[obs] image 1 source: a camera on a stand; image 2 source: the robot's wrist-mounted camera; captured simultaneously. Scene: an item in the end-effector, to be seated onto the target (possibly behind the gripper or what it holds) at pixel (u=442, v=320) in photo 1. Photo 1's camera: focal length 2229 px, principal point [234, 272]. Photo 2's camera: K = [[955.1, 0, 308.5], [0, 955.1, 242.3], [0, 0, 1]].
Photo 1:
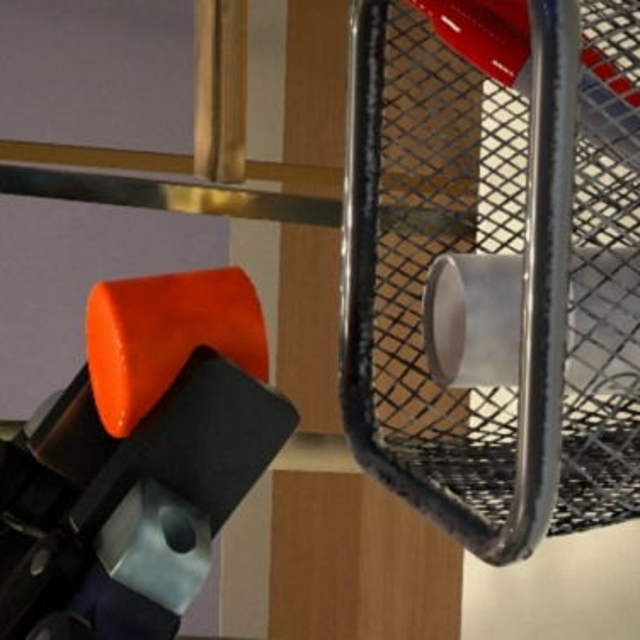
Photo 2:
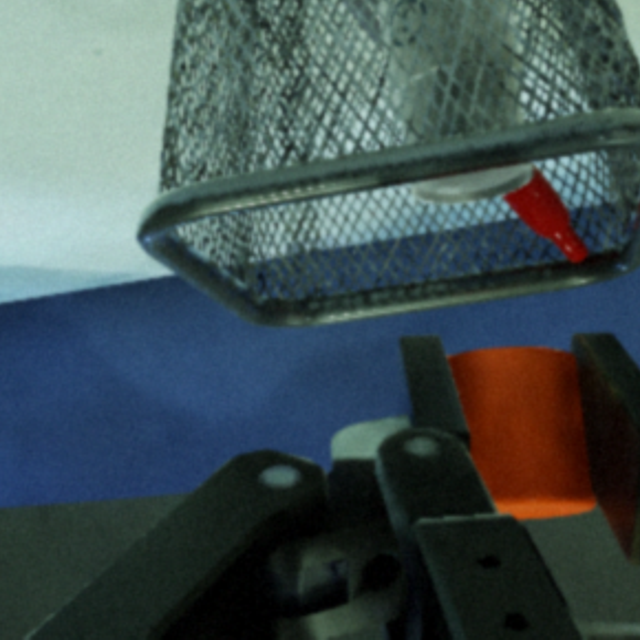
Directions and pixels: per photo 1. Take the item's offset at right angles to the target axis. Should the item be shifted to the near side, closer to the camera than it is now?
Yes
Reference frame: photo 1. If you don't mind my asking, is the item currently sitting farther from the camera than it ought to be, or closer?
farther
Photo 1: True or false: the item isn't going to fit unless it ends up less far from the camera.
True
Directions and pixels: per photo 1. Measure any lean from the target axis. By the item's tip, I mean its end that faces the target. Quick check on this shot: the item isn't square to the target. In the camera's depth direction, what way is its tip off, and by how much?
Away from the camera, 2°
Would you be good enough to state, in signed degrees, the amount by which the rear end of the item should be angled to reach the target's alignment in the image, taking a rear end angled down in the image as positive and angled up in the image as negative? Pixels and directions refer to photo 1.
-6°
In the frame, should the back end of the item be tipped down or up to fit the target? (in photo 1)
up
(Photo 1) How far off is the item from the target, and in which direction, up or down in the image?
4 mm down
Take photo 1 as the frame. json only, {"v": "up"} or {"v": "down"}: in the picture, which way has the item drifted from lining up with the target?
{"v": "down"}
